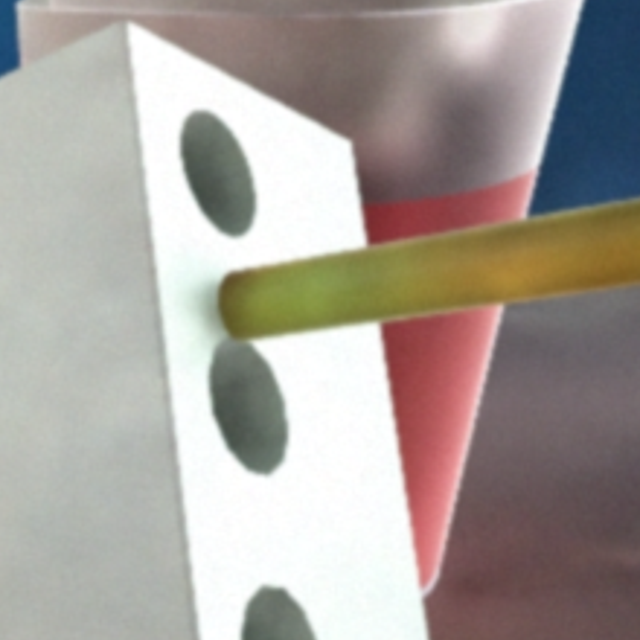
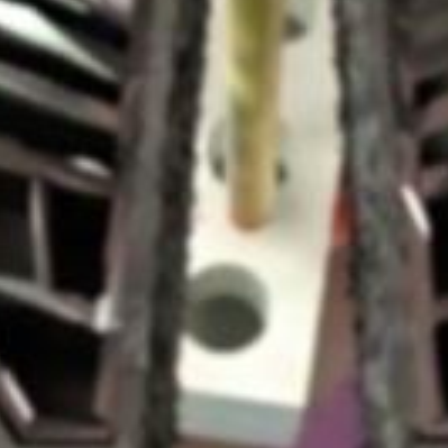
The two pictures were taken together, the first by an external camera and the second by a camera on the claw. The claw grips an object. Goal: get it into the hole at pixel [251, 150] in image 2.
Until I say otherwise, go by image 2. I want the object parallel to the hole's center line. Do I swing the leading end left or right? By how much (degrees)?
Left, 1°
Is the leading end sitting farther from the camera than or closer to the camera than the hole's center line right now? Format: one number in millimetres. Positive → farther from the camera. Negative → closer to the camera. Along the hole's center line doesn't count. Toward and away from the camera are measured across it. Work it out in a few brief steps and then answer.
Image 2: leading end at (249, 211), hole at (251, 150)
Image 1: leading end at (236, 306), hole at (249, 405)
Let g be the gap along the axis, d the offset away from image 2's camera, and s the offset to the right in image 2
s ≈ 0.4 mm
In image 2 it looks -7.6 mm out along the axis: 0.31 g + 0.95 d = -7.6
In image 1 it looks 1.2 mm out along the axis: 0.87 g - 0.11 d - 0.49 s = 1.2
Solving: g = 0.6 mm, d = -8.2 mm
Final answer: -8.2
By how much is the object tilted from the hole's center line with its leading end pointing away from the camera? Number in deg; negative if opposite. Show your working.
Leading end at (249, 211)
30 mm back along its center line: (254, 101)
If it were straight, that would be at (256, 134)
The difference has a component of 33.4 px farther from the camera
At about 8.61 px/mm, that's 33.4 / 8.61 = 3.9 mm
Its rear end leans asin(3.9 / 30) = 7° that way, so its leading end points closer to the camera
Final answer: -7
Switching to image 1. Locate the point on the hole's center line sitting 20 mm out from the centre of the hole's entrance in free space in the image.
(476, 342)
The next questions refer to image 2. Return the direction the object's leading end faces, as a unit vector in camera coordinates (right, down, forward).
[-0.08, 0.49, 0.87]
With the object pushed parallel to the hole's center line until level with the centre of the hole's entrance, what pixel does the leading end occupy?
(249, 212)
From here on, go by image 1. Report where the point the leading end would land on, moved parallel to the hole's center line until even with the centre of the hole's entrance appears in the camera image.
(230, 308)
